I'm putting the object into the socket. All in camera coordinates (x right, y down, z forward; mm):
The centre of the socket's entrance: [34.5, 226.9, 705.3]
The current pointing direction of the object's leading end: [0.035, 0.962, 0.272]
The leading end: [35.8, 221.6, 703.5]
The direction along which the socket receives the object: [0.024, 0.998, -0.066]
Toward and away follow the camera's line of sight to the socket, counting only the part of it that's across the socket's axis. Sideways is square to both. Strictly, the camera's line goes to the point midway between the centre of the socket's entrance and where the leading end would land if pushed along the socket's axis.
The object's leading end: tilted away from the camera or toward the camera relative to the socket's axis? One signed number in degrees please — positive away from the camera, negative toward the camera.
20
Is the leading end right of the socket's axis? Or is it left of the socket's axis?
right
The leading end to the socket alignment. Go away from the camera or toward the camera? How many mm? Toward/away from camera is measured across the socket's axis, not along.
away, 2 mm
